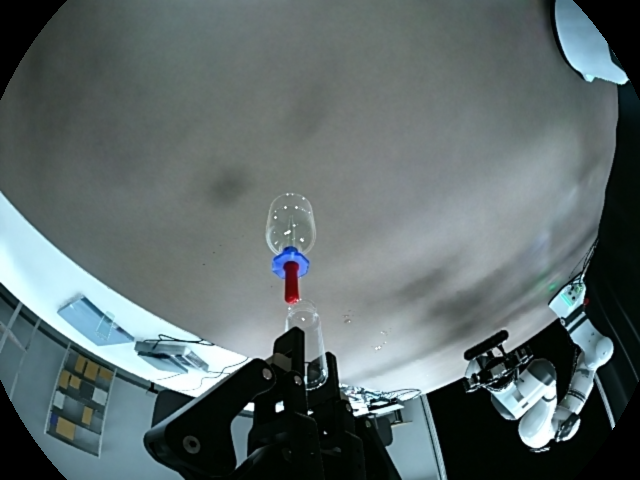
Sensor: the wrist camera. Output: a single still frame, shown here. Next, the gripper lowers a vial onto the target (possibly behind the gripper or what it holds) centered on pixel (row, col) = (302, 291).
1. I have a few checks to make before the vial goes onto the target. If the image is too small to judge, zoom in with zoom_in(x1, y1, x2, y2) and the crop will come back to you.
zoom_in(260, 260, 360, 360)
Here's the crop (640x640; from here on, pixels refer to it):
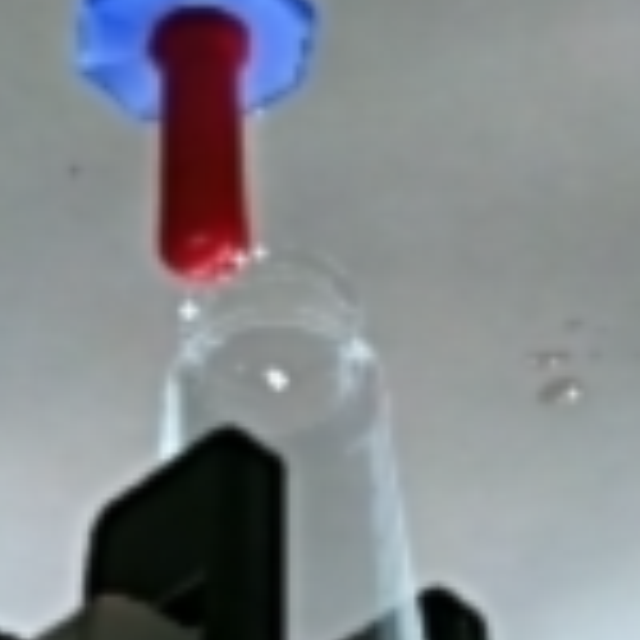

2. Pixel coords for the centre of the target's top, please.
[203, 272]

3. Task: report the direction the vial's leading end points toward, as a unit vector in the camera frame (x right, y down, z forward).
[-0.08, -0.31, 0.95]

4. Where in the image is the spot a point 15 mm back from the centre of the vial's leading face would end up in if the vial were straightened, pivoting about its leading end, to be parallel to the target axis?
[278, 412]

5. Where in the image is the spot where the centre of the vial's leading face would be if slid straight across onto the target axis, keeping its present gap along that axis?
[204, 316]

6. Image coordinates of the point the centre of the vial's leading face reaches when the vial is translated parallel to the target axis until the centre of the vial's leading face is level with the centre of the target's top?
[269, 269]

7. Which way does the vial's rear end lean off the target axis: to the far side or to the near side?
Near side

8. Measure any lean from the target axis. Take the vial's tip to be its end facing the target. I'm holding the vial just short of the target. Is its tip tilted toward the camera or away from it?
Away from the camera.

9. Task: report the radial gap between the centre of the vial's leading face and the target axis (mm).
9
